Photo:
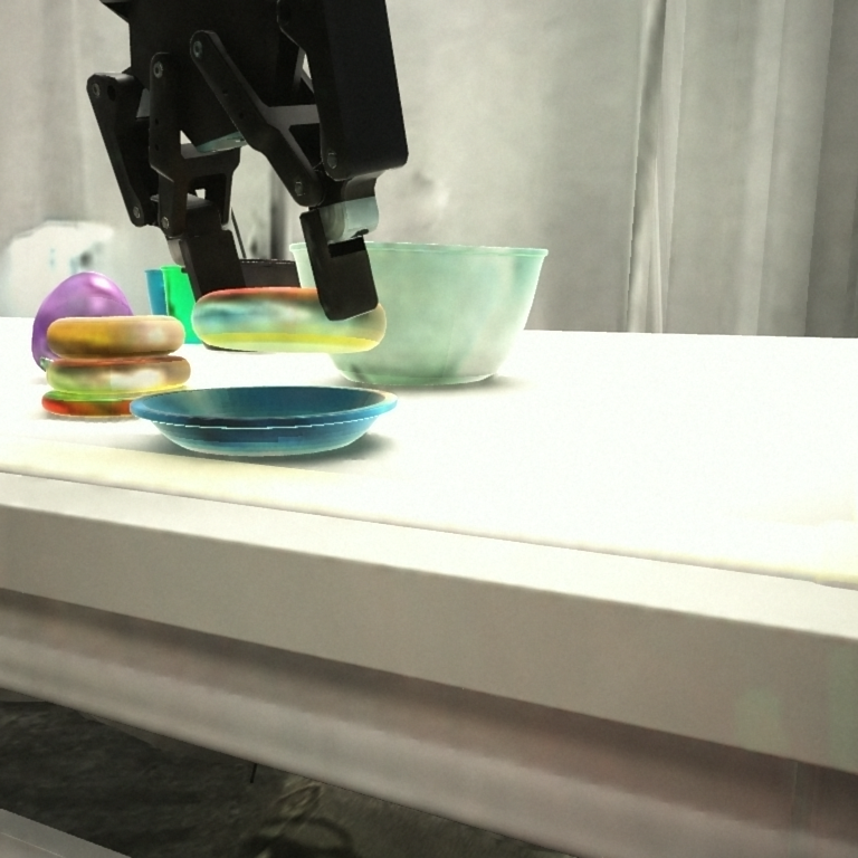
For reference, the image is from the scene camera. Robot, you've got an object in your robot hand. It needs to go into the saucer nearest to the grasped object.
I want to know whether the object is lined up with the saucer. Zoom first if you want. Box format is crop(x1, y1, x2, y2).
crop(140, 180, 580, 620)
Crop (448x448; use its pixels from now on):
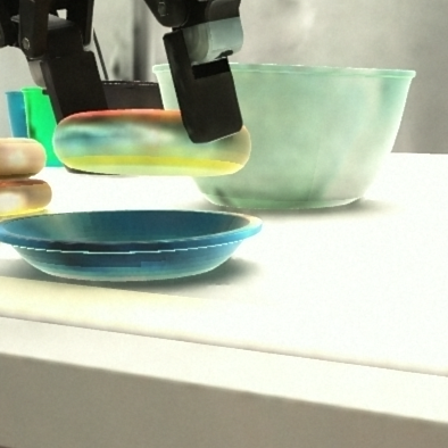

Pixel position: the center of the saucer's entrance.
(127, 224)

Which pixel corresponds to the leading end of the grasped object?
(151, 171)

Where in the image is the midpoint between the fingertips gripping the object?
(153, 160)

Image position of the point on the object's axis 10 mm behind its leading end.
(152, 144)

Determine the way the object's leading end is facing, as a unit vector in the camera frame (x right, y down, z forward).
[-0.03, 1.00, 0.02]

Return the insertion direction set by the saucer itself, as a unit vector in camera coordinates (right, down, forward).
[0.00, 0.99, 0.16]

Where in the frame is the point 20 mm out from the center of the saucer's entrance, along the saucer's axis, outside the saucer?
(126, 169)

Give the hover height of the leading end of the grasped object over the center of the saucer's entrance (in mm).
18.9

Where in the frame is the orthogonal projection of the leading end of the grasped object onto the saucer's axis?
(126, 172)

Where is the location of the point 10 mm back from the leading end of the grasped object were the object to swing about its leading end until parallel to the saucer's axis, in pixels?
(150, 144)

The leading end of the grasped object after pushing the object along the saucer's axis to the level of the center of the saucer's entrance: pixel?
(152, 221)

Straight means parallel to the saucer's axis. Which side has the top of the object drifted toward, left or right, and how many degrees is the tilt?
Right, 3°

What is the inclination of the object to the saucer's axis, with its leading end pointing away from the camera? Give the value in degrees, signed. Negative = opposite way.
-8

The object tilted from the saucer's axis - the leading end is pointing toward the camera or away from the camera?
toward

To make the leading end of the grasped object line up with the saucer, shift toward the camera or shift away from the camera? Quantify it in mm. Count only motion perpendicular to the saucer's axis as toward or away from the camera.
Can't tell exactly from this view: somewhere between 11.0 mm toward and 3.0 mm away. I'd look again from closer, or from another side.
